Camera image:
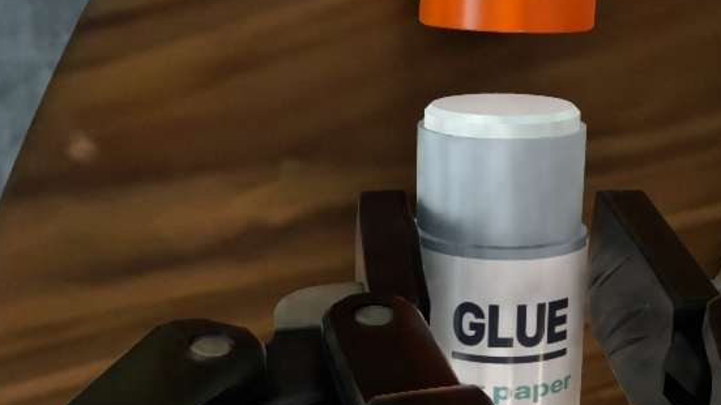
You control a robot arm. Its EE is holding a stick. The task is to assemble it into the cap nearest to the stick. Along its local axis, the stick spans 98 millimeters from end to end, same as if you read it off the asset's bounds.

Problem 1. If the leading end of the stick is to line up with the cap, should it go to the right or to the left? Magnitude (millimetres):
0.2 mm left

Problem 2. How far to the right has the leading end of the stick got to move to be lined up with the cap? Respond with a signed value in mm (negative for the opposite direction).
-0.2

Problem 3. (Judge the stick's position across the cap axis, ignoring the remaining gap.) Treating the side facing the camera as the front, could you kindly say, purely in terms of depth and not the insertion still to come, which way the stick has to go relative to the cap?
Toward the back

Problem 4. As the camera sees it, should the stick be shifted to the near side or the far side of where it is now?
the far side

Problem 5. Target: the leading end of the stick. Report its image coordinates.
x=501, y=102

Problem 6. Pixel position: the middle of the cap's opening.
x=505, y=24

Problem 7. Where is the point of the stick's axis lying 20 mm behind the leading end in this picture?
x=498, y=235

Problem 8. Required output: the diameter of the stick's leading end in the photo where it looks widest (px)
156

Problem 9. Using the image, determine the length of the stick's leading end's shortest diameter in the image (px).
24

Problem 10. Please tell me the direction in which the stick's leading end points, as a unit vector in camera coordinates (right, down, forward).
[-0.01, -0.97, -0.26]

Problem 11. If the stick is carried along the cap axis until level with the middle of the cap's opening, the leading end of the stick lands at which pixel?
x=506, y=34

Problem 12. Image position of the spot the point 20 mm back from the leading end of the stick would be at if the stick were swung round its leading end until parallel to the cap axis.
x=493, y=235
